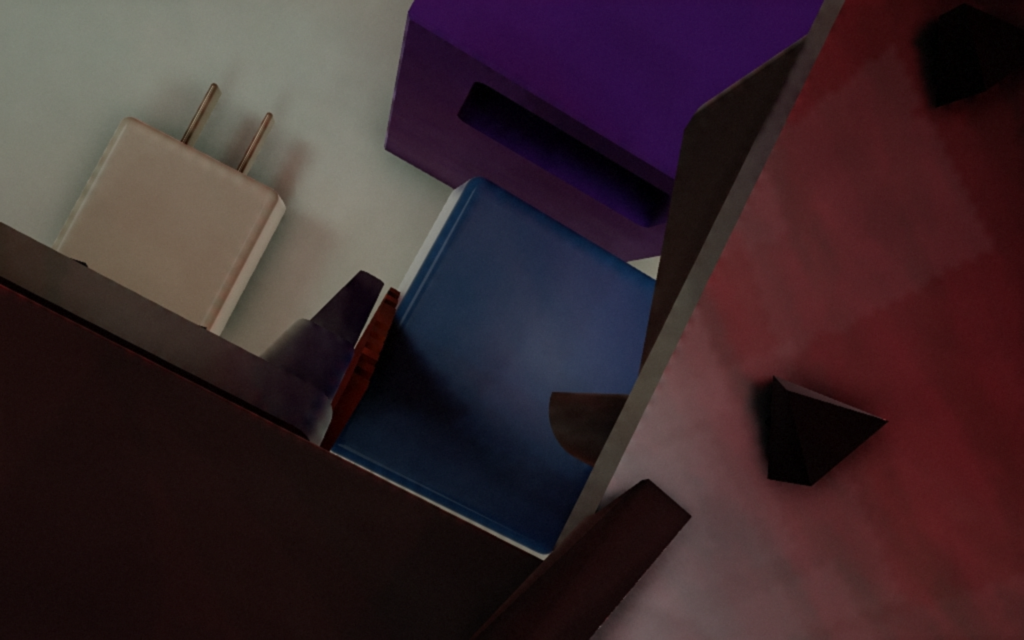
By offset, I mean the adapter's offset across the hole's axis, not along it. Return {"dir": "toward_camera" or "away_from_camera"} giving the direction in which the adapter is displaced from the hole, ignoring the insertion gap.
{"dir": "toward_camera"}
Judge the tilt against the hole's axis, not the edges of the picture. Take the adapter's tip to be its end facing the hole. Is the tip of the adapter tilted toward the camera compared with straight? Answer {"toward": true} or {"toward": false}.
{"toward": true}
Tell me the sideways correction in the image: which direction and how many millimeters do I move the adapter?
Left, 5.6 mm
